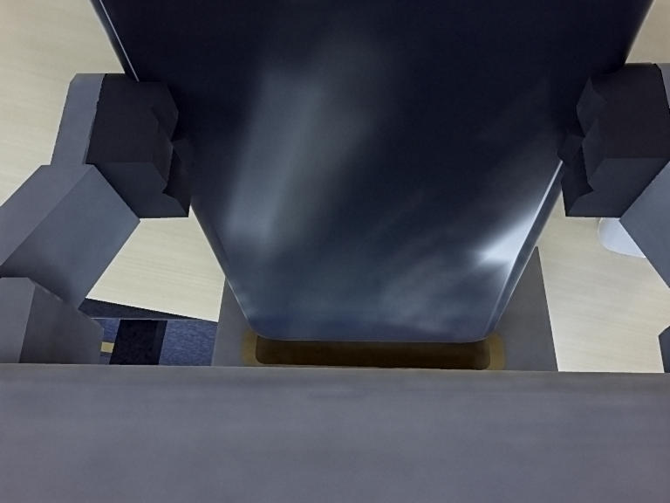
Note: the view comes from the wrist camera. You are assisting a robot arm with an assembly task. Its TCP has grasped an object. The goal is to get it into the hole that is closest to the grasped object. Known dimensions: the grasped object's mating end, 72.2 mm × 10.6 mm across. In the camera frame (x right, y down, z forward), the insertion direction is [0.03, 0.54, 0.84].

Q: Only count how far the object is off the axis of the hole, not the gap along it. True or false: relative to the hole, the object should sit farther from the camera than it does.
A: False
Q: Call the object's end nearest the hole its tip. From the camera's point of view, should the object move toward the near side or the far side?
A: Toward the near side.
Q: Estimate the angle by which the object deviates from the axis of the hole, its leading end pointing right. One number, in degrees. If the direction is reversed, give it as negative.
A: 1.3
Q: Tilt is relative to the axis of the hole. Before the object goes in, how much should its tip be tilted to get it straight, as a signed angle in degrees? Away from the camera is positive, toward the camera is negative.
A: -4.6°
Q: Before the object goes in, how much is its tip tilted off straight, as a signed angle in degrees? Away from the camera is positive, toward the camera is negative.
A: +4.6°
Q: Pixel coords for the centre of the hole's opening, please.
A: [371, 348]
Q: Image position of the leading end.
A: [371, 328]
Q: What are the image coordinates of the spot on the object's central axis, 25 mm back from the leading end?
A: [370, 295]
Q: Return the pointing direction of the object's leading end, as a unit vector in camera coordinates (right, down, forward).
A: [0.06, 0.47, 0.88]
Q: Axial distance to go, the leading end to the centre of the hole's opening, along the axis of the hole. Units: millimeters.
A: 7.5 mm
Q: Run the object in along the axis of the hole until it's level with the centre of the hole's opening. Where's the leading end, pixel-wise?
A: [370, 338]
